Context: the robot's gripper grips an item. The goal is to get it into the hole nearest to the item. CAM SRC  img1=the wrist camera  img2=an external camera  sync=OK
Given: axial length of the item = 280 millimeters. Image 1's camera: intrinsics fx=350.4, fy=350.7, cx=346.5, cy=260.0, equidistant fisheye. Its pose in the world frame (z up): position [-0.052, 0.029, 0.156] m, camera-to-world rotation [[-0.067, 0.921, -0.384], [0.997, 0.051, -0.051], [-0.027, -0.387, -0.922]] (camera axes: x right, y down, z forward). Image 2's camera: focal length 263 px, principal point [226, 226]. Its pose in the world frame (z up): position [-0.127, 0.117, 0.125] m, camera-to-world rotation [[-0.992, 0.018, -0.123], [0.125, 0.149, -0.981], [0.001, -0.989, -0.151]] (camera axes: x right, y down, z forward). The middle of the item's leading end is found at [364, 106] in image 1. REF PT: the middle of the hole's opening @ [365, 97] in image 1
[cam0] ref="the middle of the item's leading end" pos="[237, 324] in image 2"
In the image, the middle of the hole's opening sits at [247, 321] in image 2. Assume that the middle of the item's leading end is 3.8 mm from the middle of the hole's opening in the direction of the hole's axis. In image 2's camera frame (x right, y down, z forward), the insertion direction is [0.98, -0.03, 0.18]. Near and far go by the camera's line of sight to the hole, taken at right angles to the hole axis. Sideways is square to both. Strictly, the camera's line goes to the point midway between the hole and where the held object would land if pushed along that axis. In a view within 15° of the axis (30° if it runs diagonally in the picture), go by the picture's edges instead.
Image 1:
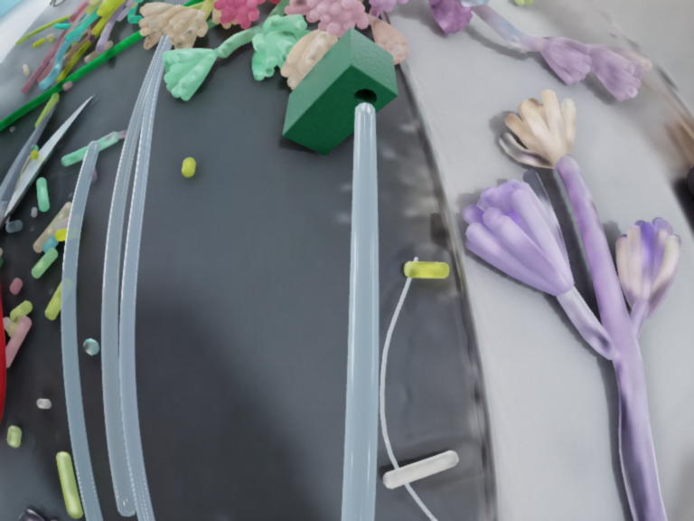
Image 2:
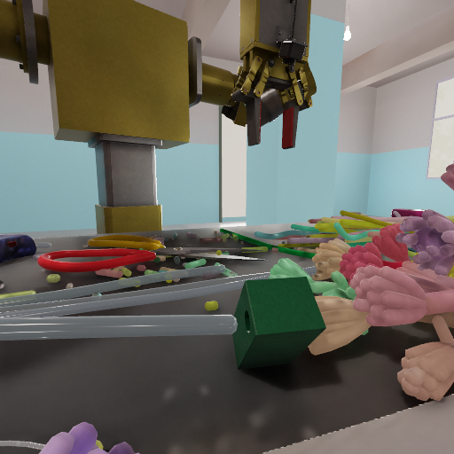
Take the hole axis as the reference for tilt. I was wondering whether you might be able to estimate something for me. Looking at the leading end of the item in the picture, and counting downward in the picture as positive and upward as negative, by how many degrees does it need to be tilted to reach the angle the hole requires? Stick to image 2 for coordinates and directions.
-3.8°

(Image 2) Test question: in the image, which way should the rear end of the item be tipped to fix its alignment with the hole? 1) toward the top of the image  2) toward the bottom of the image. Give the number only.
2

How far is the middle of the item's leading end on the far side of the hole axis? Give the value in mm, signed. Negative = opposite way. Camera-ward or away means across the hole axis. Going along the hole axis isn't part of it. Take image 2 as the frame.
1

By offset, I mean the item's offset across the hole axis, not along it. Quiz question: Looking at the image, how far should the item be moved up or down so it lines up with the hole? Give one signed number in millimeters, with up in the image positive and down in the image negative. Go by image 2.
+1 mm

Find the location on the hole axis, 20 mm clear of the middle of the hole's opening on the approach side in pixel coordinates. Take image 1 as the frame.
[366, 139]

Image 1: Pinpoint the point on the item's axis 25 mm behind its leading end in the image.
[365, 159]

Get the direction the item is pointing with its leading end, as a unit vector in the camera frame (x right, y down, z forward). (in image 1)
[0.03, -0.89, 0.45]

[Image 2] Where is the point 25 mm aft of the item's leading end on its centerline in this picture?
[169, 325]

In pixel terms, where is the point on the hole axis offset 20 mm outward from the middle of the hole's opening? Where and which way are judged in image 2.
[193, 326]

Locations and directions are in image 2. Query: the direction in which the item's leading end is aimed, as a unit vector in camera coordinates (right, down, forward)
[0.98, 0.04, 0.17]

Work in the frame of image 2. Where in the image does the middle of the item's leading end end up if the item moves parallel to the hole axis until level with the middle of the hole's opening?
[247, 323]

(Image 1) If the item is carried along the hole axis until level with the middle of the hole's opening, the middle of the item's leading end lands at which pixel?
[364, 99]
